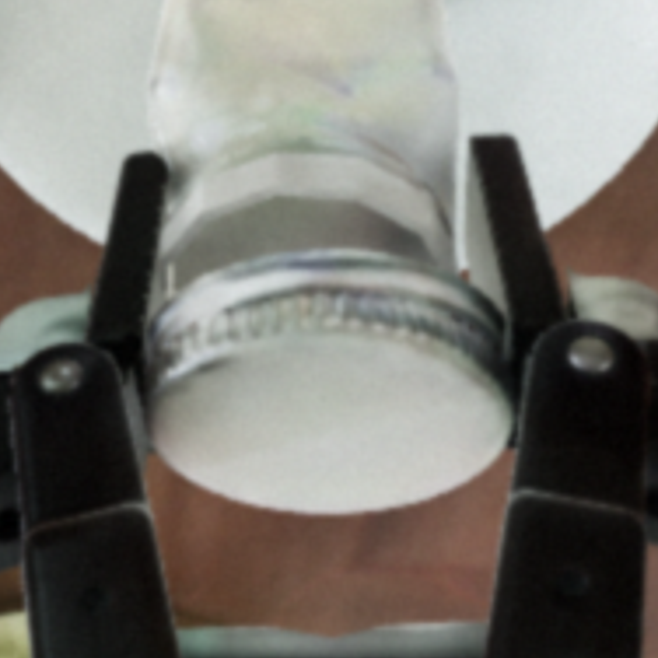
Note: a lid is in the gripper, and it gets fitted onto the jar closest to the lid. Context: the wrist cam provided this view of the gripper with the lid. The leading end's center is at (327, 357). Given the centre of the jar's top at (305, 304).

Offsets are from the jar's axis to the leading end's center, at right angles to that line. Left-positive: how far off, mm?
-2.7 mm
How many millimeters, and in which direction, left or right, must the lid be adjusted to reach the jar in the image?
2.7 mm, left
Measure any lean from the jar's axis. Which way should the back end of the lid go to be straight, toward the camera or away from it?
Toward the camera, by 11°.
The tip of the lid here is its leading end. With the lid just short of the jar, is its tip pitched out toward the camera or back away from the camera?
Out toward the camera
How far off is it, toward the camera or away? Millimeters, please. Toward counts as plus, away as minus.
-1.6 mm
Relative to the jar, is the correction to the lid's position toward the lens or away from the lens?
Toward the lens
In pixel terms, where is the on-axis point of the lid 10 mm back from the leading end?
(328, 433)
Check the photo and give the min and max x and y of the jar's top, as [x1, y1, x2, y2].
[154, 186, 459, 407]
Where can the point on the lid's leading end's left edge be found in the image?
(143, 356)
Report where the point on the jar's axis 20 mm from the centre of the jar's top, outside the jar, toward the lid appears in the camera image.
(304, 433)
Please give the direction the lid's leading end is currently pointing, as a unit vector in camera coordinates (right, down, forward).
[0.02, -0.71, 0.71]
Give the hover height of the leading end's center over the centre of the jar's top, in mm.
7.3
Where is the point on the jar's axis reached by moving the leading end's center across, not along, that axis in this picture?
(305, 348)
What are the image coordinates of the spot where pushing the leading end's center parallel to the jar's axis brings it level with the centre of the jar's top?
(327, 313)
